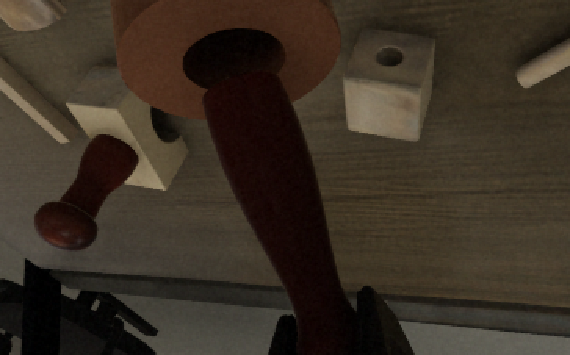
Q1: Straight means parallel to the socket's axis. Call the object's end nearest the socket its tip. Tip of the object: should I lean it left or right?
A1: Right.

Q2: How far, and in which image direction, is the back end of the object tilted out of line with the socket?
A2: 7.6° to the right

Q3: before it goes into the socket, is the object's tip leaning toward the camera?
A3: yes

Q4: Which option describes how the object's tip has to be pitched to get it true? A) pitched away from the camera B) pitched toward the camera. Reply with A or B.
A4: A

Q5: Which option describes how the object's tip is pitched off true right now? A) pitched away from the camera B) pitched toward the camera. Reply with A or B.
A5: B
